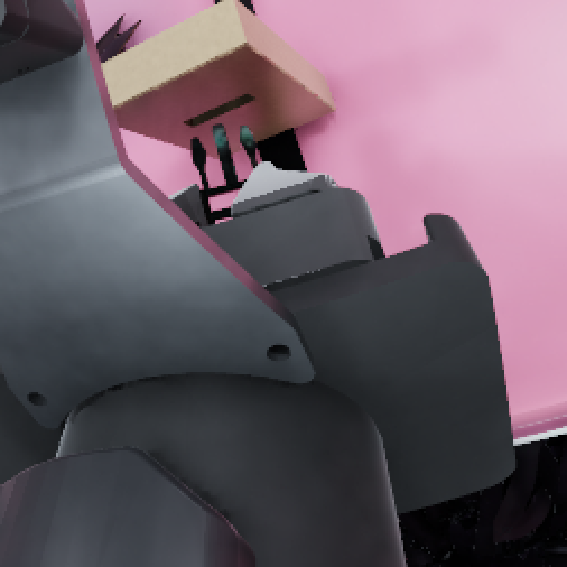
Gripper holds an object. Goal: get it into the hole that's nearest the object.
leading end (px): (217, 125)
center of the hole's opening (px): (219, 110)
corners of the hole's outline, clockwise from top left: (181, 122), (247, 93), (257, 98), (193, 127)
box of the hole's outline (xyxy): [181, 93, 257, 127]
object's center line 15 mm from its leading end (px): (228, 168)
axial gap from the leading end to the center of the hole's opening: 5.0 mm
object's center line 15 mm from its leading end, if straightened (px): (229, 168)
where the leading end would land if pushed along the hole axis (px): (213, 111)
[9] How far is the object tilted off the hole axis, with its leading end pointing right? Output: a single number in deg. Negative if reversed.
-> 1
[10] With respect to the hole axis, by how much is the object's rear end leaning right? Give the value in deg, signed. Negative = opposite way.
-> -1
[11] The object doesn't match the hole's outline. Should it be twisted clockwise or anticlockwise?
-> anticlockwise
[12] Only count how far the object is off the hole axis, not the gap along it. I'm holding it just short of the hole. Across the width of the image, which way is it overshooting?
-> To the left.
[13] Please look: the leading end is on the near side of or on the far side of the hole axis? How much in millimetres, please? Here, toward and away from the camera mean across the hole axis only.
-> near side, 0.7 mm
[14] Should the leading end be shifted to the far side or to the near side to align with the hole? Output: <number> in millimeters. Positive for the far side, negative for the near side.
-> 0.7
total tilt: 1°
